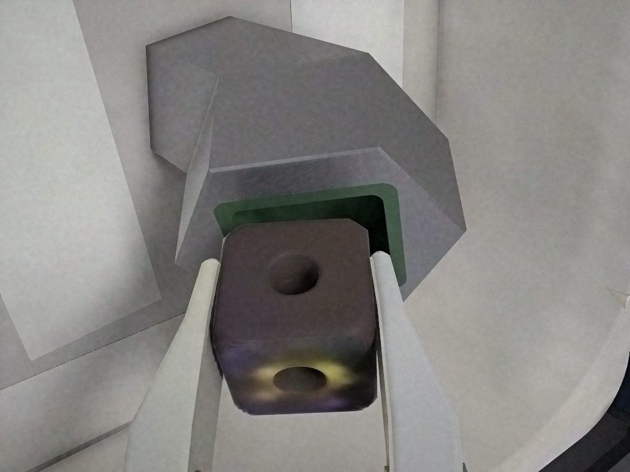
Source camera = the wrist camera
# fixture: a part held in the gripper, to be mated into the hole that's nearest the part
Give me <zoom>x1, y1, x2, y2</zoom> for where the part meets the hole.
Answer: <zoom>160, 130, 460, 430</zoom>
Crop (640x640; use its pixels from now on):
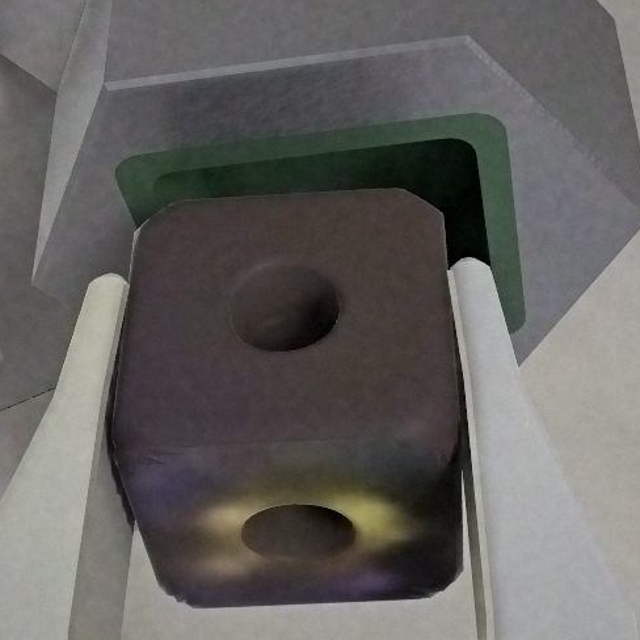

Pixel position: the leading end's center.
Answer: (300, 281)

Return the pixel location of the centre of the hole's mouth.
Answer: (334, 253)

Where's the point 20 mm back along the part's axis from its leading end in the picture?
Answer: (299, 420)

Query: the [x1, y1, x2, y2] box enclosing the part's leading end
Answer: [137, 176, 443, 371]

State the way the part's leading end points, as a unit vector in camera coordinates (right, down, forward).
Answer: [-0.01, -0.74, 0.67]

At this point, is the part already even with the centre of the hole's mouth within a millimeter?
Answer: no

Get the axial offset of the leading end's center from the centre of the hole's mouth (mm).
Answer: 6.5

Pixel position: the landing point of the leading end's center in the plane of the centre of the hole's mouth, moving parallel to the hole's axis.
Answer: (300, 238)

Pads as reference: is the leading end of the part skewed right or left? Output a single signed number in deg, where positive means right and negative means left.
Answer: -0.4

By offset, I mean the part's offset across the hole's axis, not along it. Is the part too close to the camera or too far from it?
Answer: Too close

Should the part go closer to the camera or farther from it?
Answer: Farther

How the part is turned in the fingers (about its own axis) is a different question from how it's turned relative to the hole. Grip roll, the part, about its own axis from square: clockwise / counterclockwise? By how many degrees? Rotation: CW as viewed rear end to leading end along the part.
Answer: 0.8° counterclockwise

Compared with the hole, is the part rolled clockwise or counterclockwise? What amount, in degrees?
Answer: 4.9° clockwise

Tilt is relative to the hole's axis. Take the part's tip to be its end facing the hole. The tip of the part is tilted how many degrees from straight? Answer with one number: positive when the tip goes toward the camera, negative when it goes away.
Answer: -3.9°

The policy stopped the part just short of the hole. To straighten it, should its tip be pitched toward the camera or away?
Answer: Its tip should be pitched toward the camera.

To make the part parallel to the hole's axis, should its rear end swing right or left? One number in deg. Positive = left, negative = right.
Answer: -0.7

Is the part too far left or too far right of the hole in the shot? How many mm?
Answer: Left, 4.2 mm

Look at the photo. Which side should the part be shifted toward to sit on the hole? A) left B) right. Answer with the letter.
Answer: B
